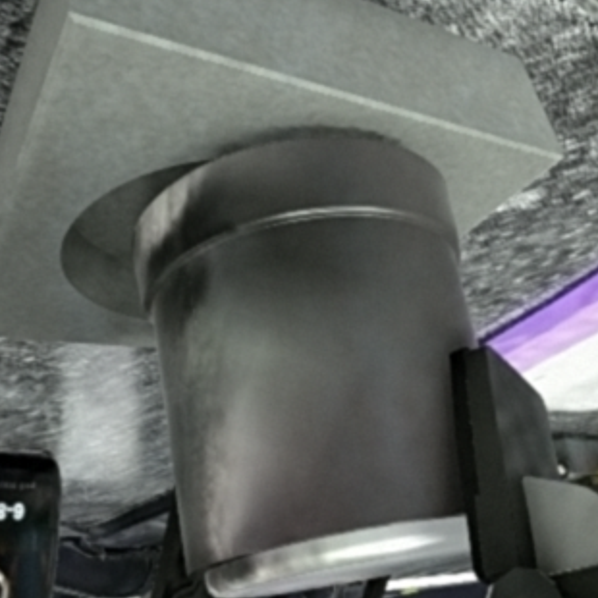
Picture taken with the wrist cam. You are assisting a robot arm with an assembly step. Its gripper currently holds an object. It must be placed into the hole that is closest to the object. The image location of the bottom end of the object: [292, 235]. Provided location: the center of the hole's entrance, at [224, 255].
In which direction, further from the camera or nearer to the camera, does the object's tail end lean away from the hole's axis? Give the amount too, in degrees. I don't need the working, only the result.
further, 1°

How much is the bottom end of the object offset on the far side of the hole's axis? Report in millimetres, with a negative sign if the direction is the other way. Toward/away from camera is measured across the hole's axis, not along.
-10.7

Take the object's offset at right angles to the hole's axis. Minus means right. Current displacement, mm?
-17.1 mm

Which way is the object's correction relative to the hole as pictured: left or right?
Left
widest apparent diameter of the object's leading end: 323 px
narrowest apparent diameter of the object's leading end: 162 px
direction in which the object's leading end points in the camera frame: [-0.15, -0.85, 0.51]
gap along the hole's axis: 3.3 mm
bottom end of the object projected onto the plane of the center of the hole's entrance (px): [290, 223]
